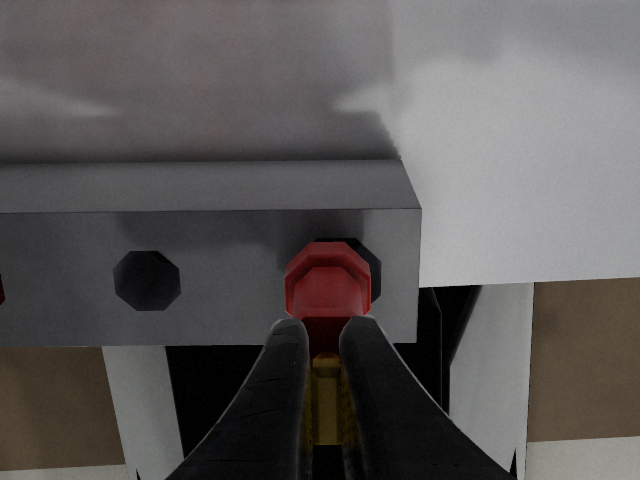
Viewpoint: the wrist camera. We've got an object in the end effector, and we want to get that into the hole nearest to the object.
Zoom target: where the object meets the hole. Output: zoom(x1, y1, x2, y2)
zoom(130, 90, 520, 480)
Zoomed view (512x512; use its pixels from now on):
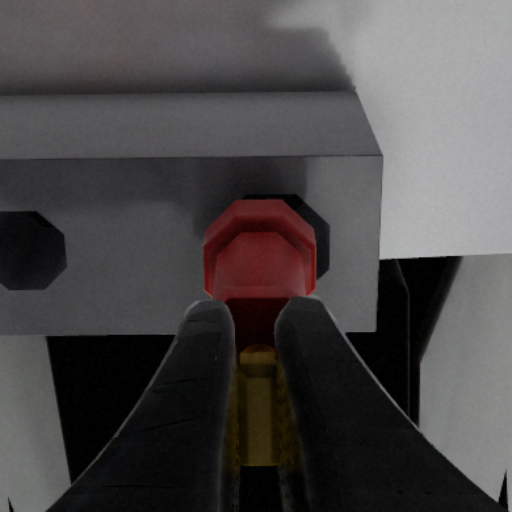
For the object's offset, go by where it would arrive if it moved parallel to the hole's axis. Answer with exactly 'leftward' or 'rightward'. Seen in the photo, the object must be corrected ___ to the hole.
rightward
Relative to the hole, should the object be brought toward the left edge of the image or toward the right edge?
It should be brought toward the right edge.
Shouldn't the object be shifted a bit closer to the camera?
No
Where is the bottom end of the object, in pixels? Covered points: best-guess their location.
[259, 248]
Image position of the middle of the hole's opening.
[271, 248]
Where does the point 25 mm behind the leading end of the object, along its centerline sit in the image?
[259, 311]
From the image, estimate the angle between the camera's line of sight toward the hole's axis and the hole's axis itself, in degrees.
25
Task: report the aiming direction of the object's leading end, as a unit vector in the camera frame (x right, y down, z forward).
[0.01, -0.33, 0.94]
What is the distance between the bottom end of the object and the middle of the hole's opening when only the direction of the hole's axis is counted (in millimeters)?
6.0
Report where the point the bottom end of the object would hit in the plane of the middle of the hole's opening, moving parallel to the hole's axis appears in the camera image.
[259, 234]
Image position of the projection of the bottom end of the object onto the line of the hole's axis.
[272, 262]
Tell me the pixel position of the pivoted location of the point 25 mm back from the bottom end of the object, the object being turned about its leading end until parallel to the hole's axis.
[261, 316]
